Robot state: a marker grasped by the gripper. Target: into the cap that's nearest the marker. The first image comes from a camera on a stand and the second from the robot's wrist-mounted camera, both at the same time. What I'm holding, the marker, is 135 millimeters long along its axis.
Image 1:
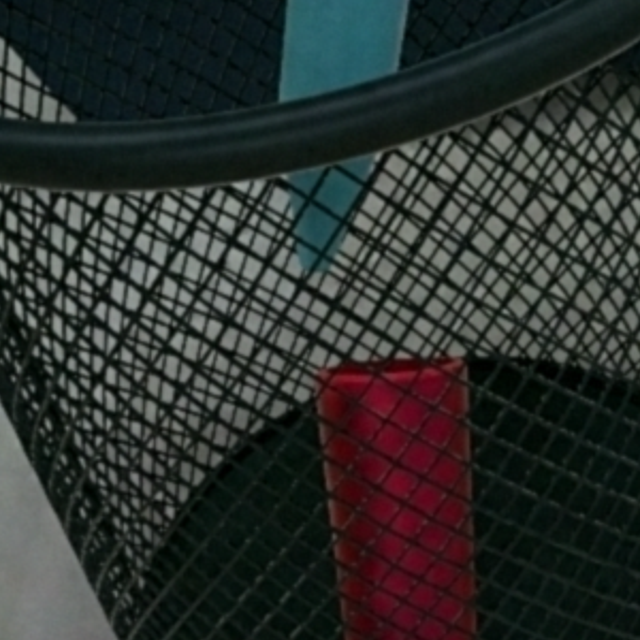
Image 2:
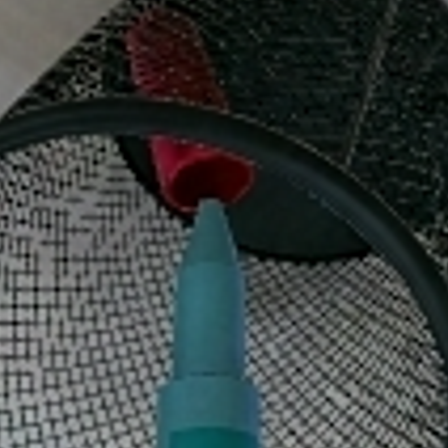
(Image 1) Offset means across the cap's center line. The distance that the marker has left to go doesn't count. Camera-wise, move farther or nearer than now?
Farther
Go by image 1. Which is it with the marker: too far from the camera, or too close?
Too close to the camera, 5.6 mm.
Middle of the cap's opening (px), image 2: (208,183)
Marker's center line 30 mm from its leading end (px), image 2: (209,362)
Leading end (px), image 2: (210,201)
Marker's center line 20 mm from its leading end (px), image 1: (339,70)
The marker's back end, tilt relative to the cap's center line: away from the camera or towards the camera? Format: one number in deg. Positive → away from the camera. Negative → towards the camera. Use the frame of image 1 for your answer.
-10
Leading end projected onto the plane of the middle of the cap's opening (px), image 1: (323,377)
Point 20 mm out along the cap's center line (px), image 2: (236,269)
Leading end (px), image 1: (314,270)
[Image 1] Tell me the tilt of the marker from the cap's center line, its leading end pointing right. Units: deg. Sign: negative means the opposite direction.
-12
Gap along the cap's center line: 1.11 cm
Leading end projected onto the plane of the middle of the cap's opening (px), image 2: (195,154)
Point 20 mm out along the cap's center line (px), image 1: (374,175)
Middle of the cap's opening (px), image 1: (389,365)
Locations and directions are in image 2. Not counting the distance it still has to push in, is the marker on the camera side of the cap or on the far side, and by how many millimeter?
On the camera side, 9.0 mm.
